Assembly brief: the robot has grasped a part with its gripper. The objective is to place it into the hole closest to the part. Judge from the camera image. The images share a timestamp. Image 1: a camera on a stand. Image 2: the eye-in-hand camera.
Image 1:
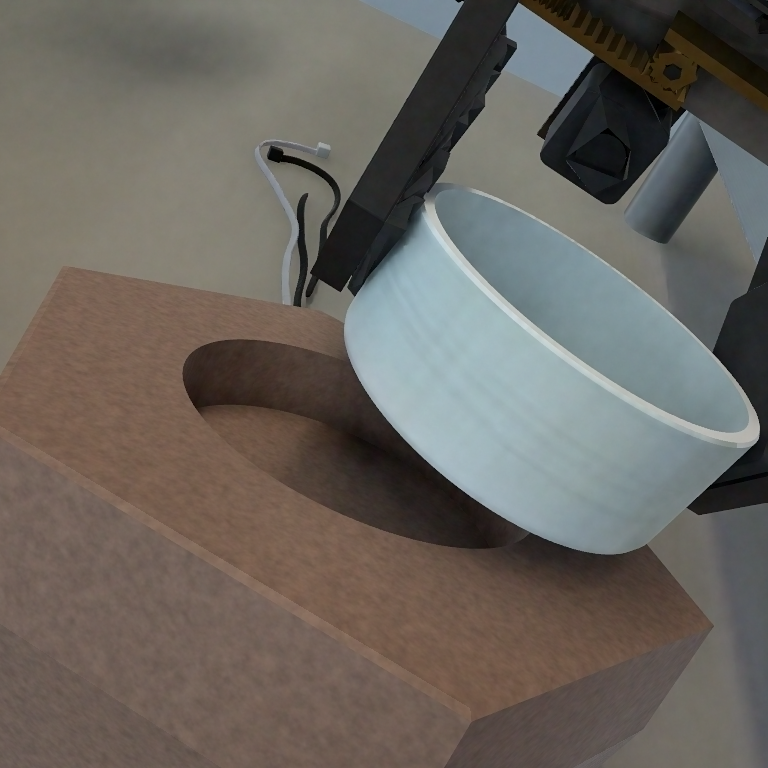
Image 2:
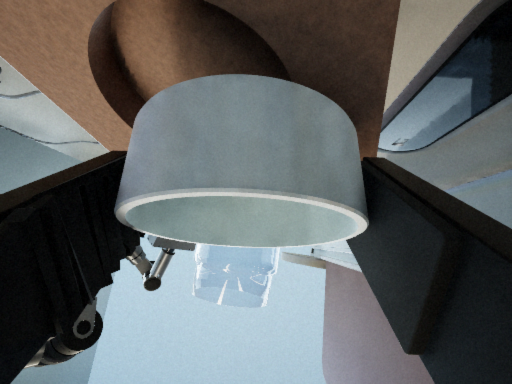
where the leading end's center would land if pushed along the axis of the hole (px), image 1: [466, 477]
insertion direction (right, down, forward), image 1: [-0.41, 0.86, 0.30]
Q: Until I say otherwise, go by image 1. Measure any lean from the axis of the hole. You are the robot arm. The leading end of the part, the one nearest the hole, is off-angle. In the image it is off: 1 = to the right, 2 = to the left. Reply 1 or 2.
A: 2
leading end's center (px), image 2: [246, 149]
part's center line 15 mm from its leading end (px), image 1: [548, 352]
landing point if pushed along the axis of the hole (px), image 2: [254, 118]
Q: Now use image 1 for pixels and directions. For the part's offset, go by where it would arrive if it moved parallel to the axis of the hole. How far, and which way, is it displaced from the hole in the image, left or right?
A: 21 mm right
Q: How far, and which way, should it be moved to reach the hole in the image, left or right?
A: 21 mm left
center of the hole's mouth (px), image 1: [365, 430]
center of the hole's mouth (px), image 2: [196, 107]
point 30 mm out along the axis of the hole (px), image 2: [168, 176]
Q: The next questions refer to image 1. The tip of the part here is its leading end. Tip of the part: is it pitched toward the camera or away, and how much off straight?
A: Away, 8.3°
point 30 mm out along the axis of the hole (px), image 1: [432, 289]
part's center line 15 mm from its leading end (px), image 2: [244, 192]
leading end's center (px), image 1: [500, 413]
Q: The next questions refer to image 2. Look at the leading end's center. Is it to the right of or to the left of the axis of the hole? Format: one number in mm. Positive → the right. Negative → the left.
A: 21
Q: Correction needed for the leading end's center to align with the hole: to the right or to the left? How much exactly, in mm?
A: 21 mm left
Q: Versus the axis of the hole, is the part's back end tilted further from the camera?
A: yes
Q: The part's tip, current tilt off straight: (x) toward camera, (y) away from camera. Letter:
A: x
